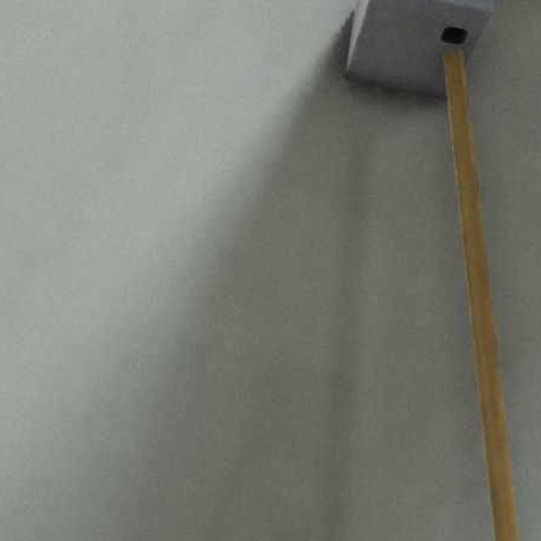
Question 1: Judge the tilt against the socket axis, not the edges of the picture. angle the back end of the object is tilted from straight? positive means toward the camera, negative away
+4°
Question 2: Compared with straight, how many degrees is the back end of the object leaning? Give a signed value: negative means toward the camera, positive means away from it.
-4°
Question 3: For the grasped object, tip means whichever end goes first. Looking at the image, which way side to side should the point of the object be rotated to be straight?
Right
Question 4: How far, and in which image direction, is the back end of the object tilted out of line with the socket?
9° to the right
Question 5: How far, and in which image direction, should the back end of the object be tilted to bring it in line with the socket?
9° to the left
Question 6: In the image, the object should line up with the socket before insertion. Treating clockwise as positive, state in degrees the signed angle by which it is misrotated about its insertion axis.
-21°
